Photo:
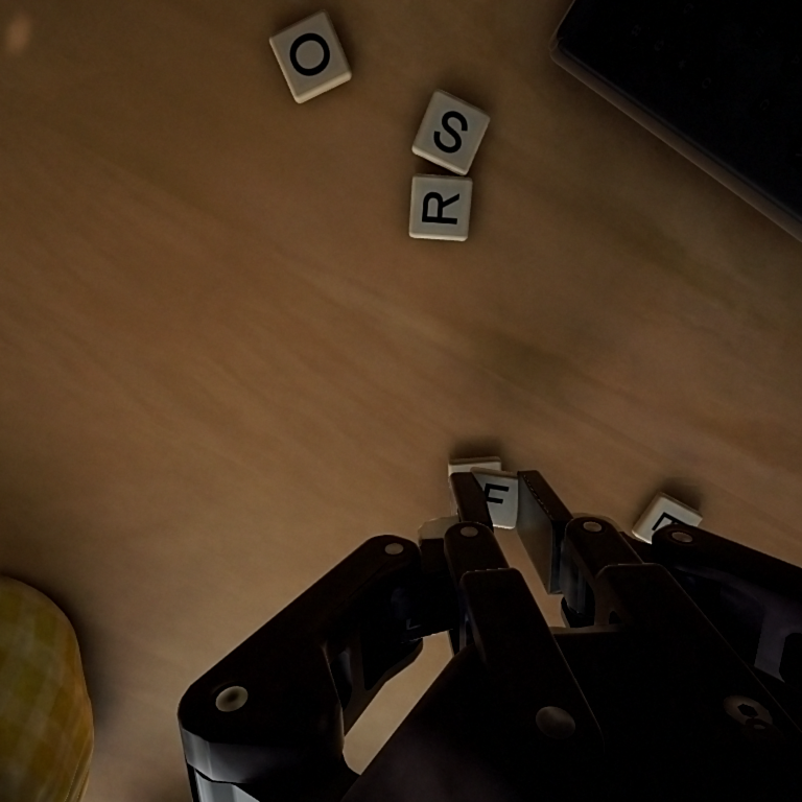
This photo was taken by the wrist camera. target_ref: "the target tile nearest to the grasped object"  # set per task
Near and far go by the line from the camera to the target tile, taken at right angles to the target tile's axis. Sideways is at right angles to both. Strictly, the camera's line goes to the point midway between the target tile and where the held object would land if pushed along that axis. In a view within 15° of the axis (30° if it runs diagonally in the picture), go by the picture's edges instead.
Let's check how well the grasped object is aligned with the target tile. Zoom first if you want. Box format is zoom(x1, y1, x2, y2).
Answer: zoom(420, 400, 570, 550)
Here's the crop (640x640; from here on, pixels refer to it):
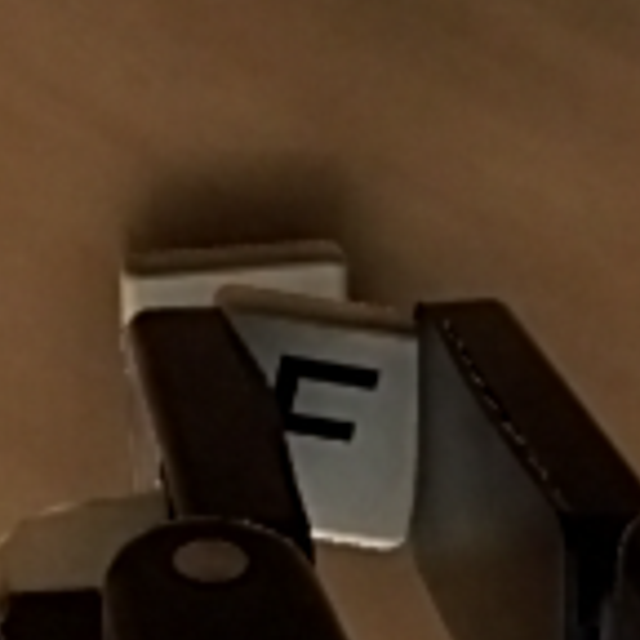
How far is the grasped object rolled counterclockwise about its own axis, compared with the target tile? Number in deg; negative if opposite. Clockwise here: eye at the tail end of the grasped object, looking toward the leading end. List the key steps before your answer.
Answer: Across its leading end, its midline runs from (188, 386) to (421, 423)
Matched to the target tile, that would run from (185, 414) to (425, 395)
So it's rolled about 15° clockwise
=> -15
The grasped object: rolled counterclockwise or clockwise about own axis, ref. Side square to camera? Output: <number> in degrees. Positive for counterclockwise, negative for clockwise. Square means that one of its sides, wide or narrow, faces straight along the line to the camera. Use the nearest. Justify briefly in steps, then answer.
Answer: Across its leading end, its midline runs from (188, 386) to (421, 423)
Square to the camera, that would run from (195, 452) to (417, 357)
So it's rolled about 35° clockwise
=> -35
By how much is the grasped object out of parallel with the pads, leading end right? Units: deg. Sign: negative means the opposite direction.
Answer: 0
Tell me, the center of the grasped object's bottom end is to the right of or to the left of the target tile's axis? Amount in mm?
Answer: Right, 3.6 mm
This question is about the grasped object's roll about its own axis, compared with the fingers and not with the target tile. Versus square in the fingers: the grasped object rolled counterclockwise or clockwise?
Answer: Clockwise
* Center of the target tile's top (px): (240, 366)
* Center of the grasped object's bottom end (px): (305, 404)
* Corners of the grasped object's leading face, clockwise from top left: (215, 274), (451, 314), (393, 530), (162, 493)
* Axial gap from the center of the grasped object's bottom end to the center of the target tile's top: 12.1 mm
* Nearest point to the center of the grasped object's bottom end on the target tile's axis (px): (265, 427)
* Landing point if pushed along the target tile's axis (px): (277, 344)
